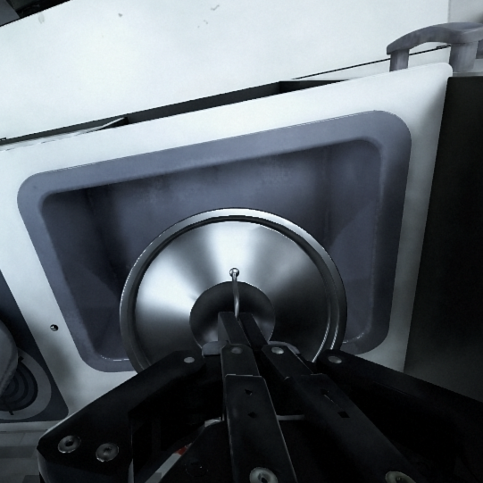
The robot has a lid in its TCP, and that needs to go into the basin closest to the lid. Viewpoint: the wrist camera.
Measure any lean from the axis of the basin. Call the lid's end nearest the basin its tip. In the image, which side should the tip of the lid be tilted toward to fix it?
Right

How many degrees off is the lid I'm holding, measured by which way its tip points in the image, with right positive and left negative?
-5.2°

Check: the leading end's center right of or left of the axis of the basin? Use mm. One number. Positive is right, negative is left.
10.2

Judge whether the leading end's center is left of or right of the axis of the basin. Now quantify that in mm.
Right, 10.2 mm

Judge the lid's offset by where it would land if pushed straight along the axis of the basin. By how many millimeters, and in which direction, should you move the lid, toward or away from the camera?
10.6 mm away from the camera

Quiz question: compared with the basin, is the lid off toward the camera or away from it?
Toward it

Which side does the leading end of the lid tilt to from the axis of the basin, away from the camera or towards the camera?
Away

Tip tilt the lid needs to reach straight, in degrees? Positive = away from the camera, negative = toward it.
-15.1°
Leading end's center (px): (229, 314)
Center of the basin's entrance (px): (210, 273)
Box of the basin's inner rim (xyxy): [32, 135, 384, 362]
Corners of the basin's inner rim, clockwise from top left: (32, 196), (384, 135), (368, 341), (97, 362)
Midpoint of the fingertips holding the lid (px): (234, 329)
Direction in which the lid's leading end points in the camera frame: [0.03, -0.18, 0.98]
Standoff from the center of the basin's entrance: 62.4 mm
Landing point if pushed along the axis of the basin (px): (223, 259)
